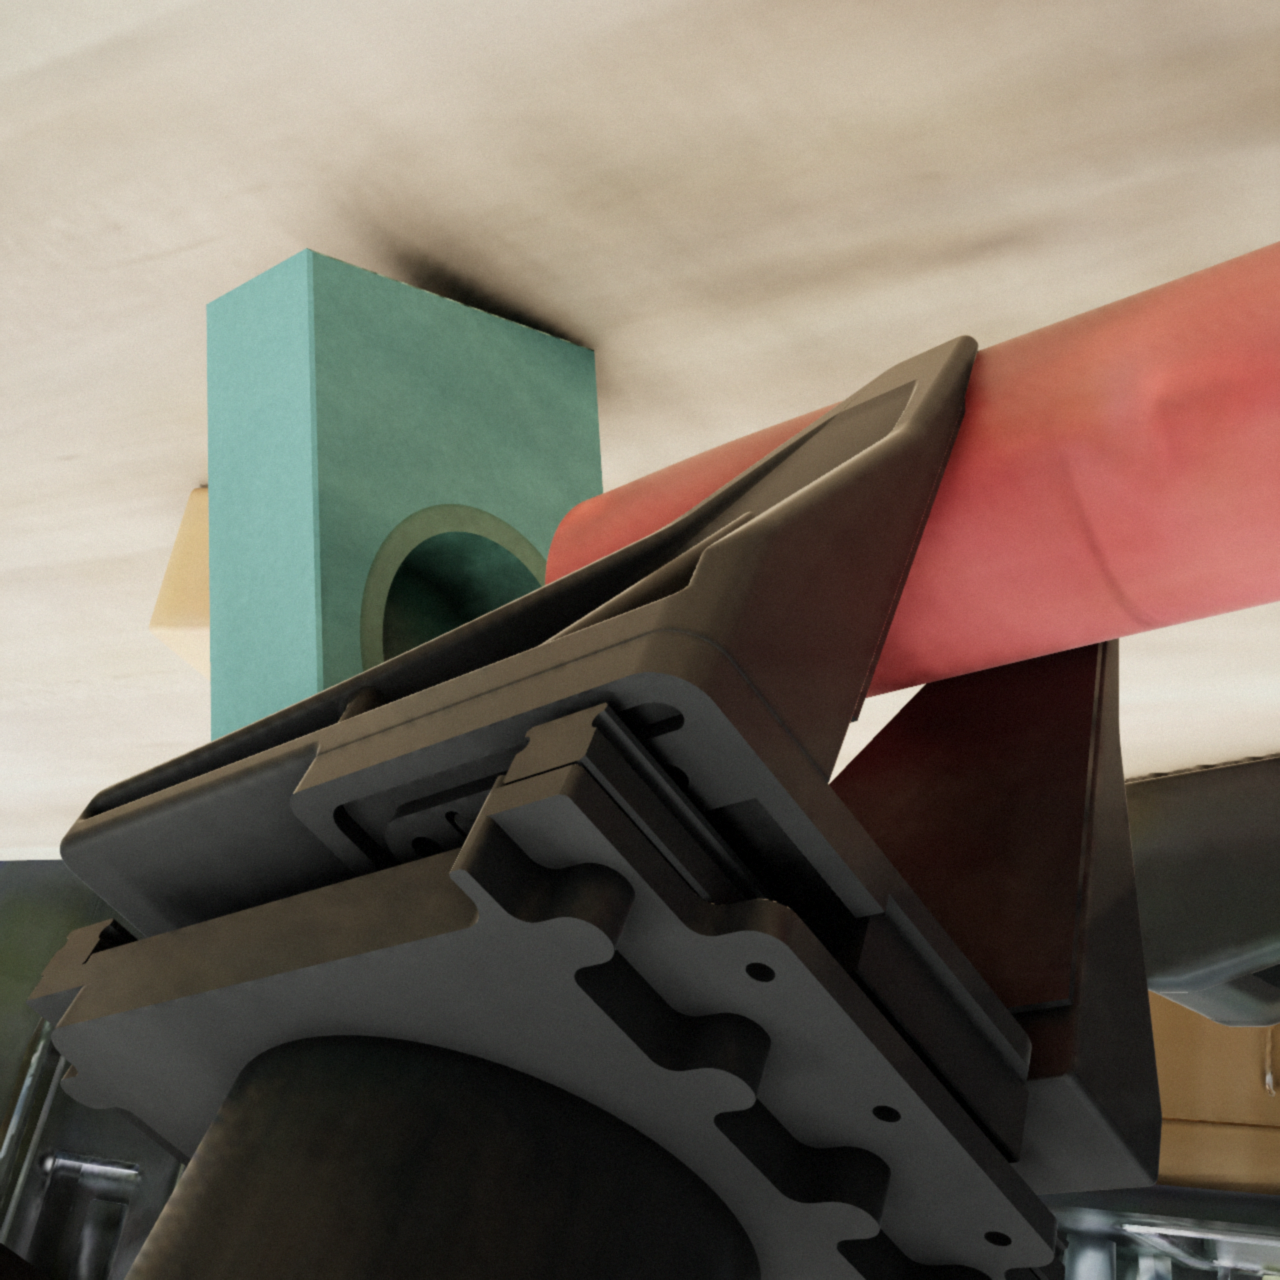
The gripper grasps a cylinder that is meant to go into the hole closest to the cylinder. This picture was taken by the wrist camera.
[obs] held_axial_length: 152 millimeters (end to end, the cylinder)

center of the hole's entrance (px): (481, 662)
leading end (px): (626, 623)
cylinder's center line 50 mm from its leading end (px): (915, 536)
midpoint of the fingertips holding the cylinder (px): (1006, 476)
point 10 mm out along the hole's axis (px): (523, 652)
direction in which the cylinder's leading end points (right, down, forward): [-0.77, 0.22, 0.60]
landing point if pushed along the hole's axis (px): (473, 661)
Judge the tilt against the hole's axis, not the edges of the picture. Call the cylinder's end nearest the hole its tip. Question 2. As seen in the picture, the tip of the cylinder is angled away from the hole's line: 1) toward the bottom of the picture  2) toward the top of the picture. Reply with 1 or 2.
1
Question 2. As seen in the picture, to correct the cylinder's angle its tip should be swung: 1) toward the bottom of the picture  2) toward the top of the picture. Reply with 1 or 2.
2
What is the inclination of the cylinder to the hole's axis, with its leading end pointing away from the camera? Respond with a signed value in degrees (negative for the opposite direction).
-3
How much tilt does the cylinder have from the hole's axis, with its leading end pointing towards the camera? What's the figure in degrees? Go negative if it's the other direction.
3
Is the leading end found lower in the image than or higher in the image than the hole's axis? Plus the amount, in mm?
higher, 0.5 mm
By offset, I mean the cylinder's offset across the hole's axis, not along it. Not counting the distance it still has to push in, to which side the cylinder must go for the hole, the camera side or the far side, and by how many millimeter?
To the far side, 1.7 mm.
